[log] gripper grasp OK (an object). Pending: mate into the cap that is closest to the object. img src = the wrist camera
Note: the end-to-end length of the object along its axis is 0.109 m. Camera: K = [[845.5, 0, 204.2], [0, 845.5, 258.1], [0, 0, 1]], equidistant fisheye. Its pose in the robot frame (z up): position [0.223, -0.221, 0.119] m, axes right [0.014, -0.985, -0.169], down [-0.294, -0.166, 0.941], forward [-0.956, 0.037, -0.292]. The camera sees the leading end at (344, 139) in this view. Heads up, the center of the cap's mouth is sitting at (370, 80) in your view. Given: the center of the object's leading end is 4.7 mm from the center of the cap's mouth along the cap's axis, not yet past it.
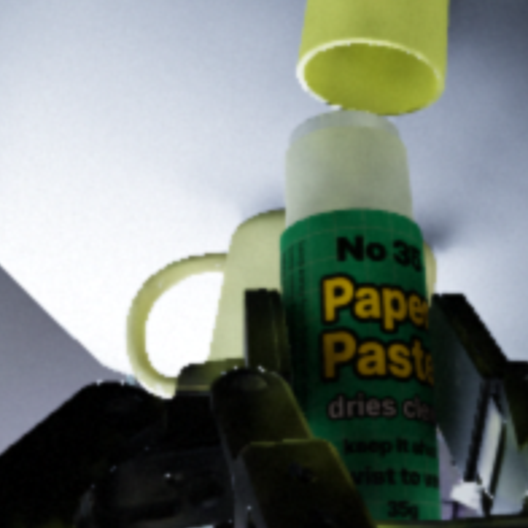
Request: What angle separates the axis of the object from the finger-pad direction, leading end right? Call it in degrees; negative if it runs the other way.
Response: 0

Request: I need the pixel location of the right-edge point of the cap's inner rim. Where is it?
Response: (438, 89)

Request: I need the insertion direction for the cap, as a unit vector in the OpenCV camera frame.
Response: [0.17, -0.94, 0.29]

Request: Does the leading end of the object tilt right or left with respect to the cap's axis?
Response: Left

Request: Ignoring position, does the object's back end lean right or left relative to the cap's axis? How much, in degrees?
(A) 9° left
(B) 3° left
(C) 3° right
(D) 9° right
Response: D

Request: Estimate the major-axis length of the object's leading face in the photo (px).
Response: 112 px

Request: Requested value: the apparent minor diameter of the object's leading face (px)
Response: 58 px

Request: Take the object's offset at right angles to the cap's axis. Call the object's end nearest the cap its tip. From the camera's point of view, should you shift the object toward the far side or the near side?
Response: The near side

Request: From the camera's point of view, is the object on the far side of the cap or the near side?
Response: The far side

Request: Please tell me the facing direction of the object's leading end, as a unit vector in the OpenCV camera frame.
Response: [0.02, -0.92, 0.40]

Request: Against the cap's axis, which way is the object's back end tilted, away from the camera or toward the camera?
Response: Toward

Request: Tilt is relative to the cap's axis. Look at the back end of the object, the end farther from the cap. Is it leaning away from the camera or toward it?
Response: Toward it

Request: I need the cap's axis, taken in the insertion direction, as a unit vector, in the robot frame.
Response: [0.00, 0.00, -1.00]

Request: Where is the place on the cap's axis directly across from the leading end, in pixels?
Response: (368, 100)

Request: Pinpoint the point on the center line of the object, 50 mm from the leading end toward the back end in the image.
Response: (357, 358)

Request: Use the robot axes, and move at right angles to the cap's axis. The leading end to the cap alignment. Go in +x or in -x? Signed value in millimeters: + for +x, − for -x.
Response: +18.9

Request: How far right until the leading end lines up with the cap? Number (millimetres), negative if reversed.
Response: +4.2

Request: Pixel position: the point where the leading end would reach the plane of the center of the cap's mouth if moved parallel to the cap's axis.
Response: (346, 120)

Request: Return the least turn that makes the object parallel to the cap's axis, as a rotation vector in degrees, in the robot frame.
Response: [-9, -6, 0]

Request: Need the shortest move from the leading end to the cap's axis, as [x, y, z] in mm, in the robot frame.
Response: [18.9, -1.8, 0.0]

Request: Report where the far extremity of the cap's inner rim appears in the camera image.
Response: (366, 112)

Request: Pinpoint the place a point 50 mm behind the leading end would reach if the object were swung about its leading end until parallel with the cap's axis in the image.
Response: (315, 361)

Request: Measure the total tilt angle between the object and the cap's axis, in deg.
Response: 11°
